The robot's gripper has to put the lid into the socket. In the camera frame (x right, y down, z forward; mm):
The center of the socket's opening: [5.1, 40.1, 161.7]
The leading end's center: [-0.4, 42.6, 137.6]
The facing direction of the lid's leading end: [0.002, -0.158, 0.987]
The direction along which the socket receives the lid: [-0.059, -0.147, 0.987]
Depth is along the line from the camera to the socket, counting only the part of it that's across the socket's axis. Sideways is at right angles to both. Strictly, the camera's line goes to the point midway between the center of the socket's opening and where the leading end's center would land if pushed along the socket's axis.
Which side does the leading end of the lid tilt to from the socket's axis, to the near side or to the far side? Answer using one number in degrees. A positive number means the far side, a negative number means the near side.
0

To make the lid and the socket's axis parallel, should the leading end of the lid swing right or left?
left

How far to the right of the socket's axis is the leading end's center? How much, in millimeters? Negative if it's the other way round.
-6.7
